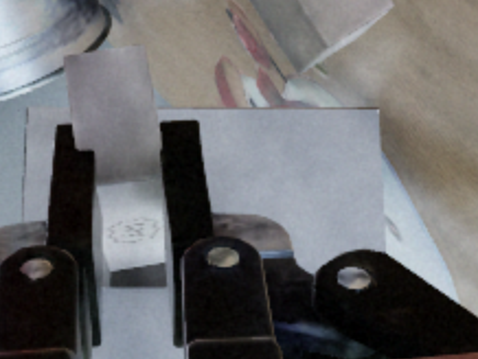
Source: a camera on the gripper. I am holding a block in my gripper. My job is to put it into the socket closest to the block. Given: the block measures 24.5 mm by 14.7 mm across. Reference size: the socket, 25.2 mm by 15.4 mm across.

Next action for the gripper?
Twist the block 10° clockwise, as seen from its tail end. Move the block 1 mm to the right and 3 mm toward the bottom of the picture. Then guide it straight in.
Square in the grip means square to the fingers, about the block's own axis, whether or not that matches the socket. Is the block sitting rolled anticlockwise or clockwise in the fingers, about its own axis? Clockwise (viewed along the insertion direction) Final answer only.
Anticlockwise
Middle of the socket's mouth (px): [135, 235]
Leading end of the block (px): [132, 215]
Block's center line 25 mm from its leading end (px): [127, 188]
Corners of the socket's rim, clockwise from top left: [104, 183], [168, 183], [167, 288], [102, 287]
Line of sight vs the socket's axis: 12°
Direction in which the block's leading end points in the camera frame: [0.00, 0.31, 0.95]
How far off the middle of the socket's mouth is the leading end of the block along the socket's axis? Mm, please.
Hard to tell when looking along the axis: probably 0 to 17 mm. A side view would settle it.
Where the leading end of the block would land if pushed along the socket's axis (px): [133, 222]
